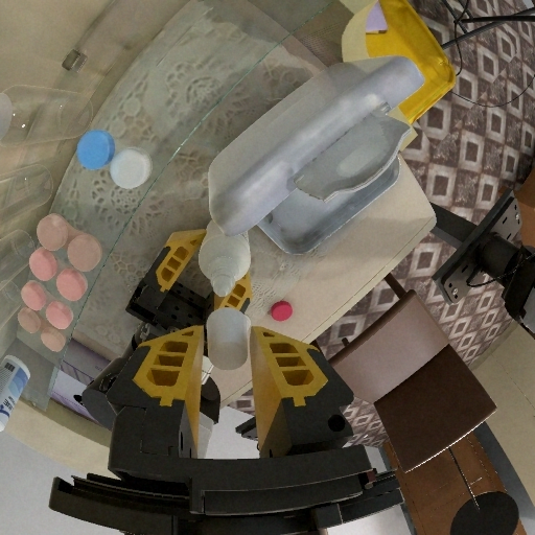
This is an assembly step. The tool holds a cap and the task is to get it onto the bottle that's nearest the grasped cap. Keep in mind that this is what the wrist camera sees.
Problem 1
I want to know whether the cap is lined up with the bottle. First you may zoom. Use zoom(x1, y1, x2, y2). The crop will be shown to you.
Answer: zoom(170, 280, 280, 390)
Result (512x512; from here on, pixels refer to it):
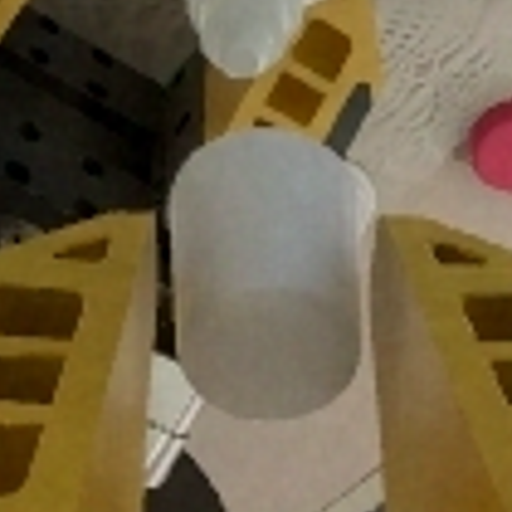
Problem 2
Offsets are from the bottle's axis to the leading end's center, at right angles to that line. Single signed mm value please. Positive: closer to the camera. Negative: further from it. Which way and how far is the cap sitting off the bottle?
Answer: -4.6
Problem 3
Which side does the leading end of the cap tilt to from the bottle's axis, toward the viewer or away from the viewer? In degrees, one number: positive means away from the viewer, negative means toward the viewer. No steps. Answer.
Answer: 8
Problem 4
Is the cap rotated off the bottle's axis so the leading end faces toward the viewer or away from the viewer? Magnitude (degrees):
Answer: Away, 8°
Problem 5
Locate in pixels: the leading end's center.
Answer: (265, 209)
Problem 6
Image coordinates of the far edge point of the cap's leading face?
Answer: (263, 286)
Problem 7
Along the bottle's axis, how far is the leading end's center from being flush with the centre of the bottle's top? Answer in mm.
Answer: 26.8 mm
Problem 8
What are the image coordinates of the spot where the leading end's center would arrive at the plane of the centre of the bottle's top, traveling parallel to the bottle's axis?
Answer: (265, 89)
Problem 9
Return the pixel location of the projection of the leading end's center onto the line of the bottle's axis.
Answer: (237, 181)
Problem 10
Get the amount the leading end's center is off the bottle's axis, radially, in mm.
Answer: 5.8 mm
